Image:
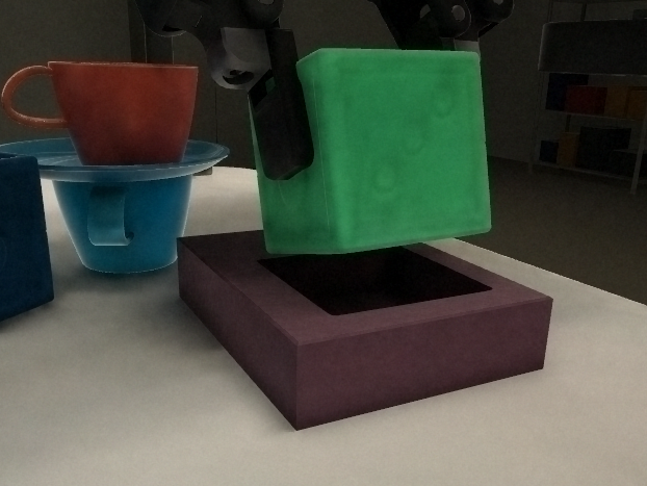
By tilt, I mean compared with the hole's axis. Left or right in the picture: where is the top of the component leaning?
Left
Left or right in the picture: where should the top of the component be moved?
Right
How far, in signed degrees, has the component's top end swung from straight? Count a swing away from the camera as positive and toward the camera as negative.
+12°
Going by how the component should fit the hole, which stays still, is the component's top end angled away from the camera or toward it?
The top end is angled 12 degrees away from the camera.
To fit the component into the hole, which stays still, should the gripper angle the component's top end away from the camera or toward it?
Angle the top end 12 degrees toward the camera.
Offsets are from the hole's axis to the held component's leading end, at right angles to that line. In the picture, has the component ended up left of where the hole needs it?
No
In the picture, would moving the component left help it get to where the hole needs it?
Yes
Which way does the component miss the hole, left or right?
right
